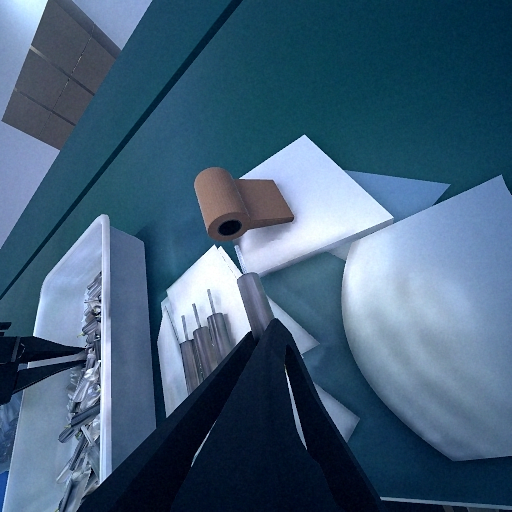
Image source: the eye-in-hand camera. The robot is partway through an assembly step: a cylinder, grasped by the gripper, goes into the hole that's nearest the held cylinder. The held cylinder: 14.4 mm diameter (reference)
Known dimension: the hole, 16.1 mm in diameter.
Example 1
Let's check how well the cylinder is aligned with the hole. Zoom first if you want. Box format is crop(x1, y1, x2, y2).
crop(140, 190, 270, 320)
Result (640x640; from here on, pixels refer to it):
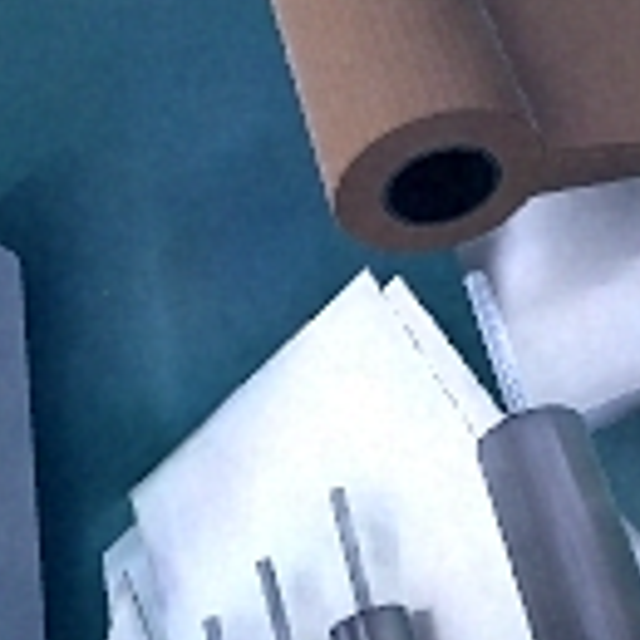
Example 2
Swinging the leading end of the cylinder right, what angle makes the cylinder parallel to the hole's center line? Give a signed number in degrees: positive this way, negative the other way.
-1
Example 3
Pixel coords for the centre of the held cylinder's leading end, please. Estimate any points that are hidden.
[475, 276]
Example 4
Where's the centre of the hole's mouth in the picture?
[442, 187]
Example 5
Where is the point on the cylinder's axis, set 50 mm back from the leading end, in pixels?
[588, 607]
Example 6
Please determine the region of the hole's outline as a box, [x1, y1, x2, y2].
[389, 150, 494, 222]
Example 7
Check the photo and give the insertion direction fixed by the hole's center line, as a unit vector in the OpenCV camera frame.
[-0.34, -0.83, 0.44]
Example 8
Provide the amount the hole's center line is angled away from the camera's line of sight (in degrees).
53 degrees
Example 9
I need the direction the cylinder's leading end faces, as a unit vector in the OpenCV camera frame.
[-0.32, -0.79, 0.52]
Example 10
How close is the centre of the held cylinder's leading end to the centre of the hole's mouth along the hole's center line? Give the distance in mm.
15.2 mm
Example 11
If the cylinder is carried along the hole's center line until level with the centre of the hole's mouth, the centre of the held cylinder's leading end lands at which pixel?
[445, 195]
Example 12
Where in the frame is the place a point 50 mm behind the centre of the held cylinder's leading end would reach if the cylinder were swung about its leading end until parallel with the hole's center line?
[596, 613]
